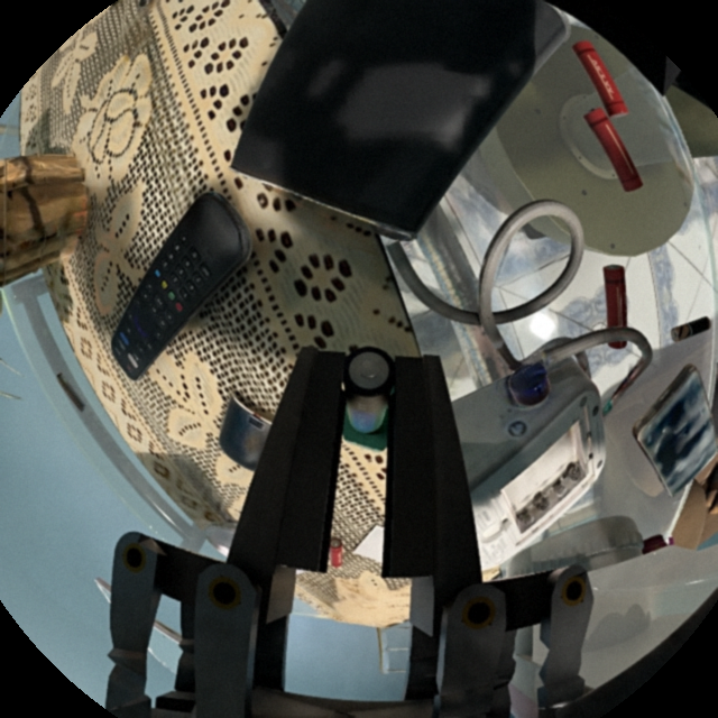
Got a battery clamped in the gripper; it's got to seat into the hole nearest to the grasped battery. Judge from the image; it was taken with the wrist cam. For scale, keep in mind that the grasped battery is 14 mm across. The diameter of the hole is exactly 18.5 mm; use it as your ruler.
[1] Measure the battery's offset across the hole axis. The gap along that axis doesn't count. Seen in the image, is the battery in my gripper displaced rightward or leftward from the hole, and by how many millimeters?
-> Leftward, 3 mm
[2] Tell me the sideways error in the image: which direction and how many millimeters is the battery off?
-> Left, 3 mm
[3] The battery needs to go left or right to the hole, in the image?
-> Right
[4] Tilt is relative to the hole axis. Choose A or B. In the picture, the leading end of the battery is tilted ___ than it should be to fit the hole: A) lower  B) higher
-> A
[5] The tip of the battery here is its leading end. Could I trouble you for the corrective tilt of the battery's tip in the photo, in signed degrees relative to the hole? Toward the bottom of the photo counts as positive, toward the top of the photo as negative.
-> -6°
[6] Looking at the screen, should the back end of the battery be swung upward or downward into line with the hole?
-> downward
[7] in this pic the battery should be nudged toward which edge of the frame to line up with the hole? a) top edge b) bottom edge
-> a
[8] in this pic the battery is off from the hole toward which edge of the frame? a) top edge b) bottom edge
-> b
